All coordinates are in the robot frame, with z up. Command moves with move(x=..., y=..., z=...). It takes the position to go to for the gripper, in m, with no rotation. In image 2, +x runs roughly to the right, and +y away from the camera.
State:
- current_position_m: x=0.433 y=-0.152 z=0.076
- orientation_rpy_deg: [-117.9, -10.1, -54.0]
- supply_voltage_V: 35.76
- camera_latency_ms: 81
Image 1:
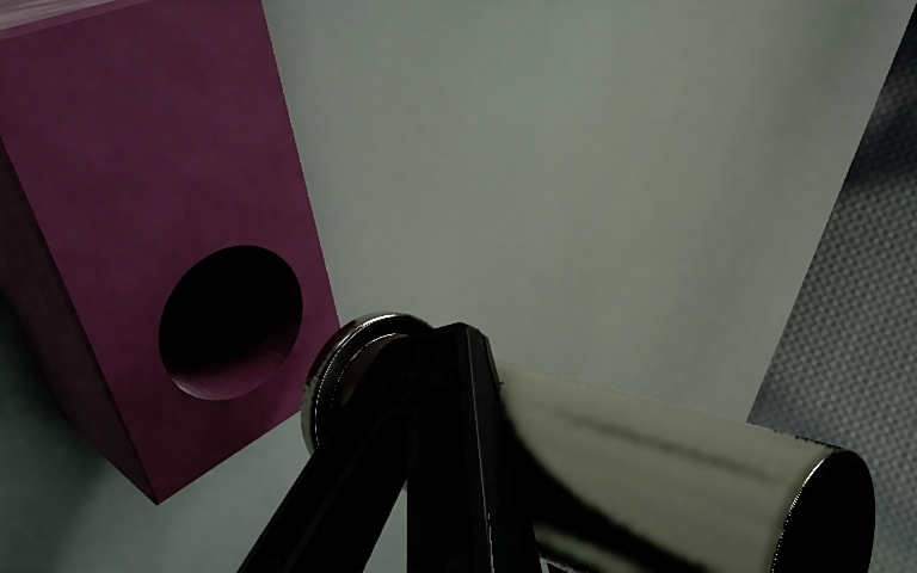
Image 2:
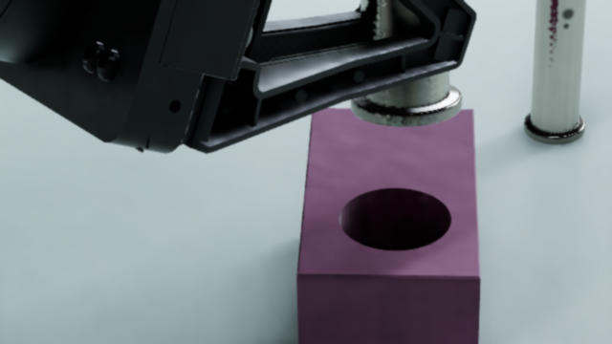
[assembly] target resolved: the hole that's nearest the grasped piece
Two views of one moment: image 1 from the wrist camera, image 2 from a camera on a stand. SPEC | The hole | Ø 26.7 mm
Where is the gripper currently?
x=0.433 y=-0.152 z=0.076
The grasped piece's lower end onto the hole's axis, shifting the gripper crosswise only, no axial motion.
move(x=0.431, y=-0.150, z=0.076)
